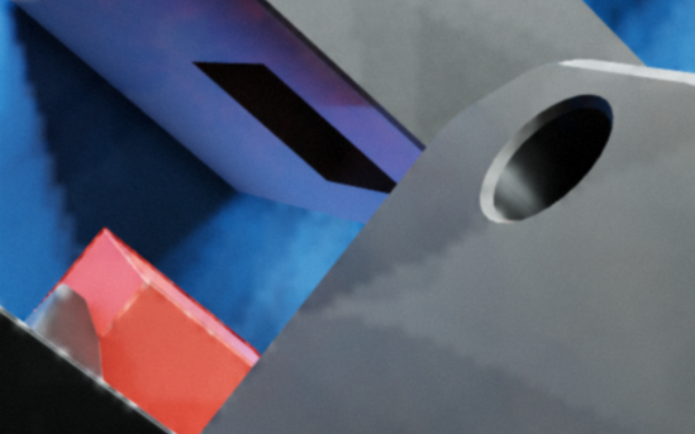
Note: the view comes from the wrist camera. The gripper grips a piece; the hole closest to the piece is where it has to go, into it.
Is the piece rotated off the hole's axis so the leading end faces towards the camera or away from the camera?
towards
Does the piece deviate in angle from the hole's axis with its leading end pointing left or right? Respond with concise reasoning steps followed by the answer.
Leading end at [207, 317]
10 mm back along its center line: [159, 374]
If it were straight, that would be at [162, 377]
The difference has a component of 4.6 px left
At about 7.51 px/mm, that's 4.6 / 7.51 = 0.6 mm
Its tail end leans asin(0.6 / 10) = 3° that way, so its leading end points right
So: right
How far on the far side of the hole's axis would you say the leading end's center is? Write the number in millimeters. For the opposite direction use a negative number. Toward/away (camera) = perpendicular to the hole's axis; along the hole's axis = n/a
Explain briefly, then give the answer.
Leading end at [207, 317], hole at [298, 127]
Gap along the axis ≈ 32.5 mm
Pushed straight in, it lands at [353, 124]
Its miss has a component of 35.3 px towards the camera
Scale that way ≈ 1.66 px/mm
Offset = 35.3 / 1.66 = 21.3 mm
So: -21.3
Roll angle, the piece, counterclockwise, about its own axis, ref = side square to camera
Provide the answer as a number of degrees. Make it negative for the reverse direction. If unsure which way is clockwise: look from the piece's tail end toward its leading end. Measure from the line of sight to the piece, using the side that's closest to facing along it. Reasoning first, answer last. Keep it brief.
Across its leading end, its midline runs from [124, 250] to [286, 381]
Square to the camera, that would run from [121, 245] to [294, 391]
So it's rolled about 23° clockwise
So: -23
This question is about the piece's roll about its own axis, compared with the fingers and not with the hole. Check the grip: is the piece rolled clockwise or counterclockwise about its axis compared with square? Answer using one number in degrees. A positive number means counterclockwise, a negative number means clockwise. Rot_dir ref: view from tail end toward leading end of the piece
1
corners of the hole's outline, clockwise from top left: [190, 61], [263, 63], [414, 199], [327, 180]
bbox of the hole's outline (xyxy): [190, 61, 414, 199]
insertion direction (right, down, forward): [0.60, -0.80, 0.03]
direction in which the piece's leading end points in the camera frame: [0.64, -0.76, -0.11]
